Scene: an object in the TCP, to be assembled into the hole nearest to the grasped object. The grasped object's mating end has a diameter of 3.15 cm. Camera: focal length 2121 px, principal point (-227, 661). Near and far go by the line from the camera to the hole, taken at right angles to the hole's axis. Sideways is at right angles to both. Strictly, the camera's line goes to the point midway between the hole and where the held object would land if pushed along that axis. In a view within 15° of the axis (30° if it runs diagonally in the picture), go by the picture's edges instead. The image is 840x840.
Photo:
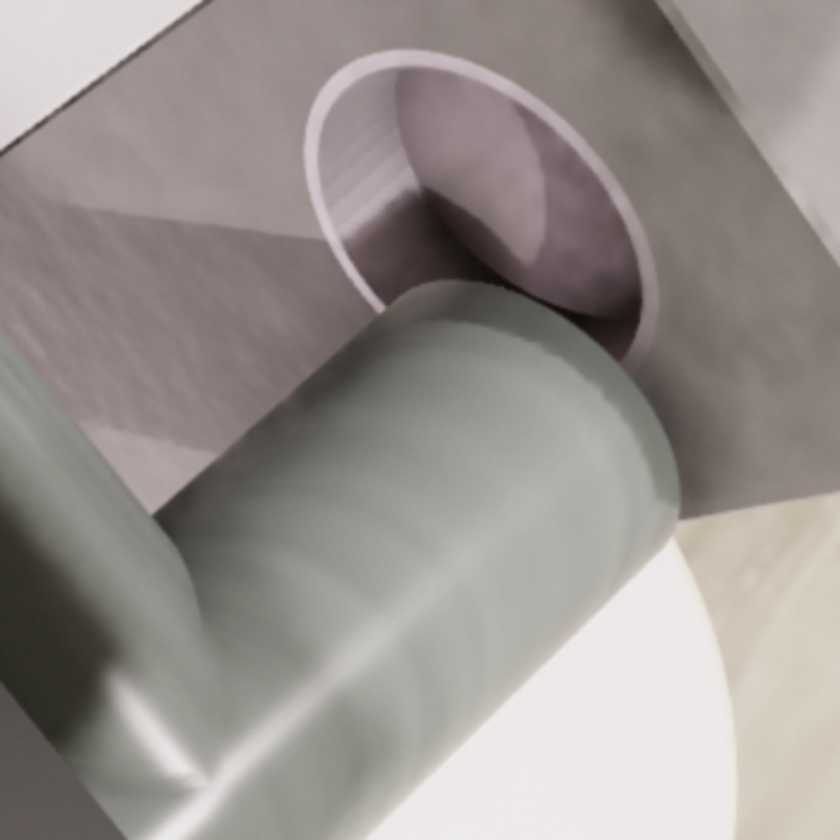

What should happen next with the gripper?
Move the object 15.1 mm up in the image and 10.8 mm towards the camera. Then push it straight in.
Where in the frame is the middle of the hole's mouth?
(471, 234)
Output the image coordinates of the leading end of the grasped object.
(524, 425)
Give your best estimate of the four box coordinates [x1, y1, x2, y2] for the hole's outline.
[317, 65, 641, 389]
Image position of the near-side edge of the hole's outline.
(562, 136)
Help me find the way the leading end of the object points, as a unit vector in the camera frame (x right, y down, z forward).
[0.73, -0.63, 0.26]
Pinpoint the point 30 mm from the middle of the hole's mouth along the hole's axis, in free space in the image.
(234, 450)
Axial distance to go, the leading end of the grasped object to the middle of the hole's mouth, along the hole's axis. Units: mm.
2.3 mm
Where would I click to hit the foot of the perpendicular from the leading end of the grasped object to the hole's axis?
(454, 249)
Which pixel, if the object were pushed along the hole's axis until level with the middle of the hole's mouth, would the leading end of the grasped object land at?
(540, 410)
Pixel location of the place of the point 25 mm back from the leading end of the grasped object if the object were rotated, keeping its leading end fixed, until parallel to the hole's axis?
(339, 603)
